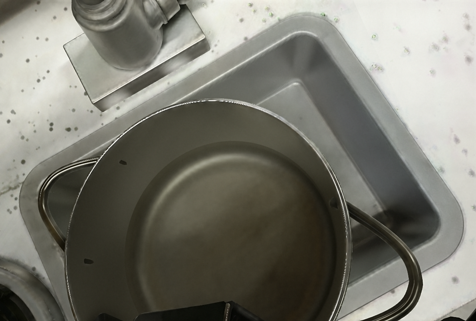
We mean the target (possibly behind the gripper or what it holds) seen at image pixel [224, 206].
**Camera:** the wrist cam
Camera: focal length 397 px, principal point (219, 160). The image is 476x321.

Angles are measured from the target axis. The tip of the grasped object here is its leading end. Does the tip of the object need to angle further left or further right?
Further left
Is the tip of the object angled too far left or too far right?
Too far right
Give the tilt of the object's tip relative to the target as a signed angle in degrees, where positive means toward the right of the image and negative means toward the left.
+9.5°
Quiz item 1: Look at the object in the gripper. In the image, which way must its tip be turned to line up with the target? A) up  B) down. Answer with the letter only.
A
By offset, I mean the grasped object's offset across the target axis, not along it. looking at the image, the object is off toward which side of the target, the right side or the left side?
the right side
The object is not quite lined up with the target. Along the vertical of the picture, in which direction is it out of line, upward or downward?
Downward
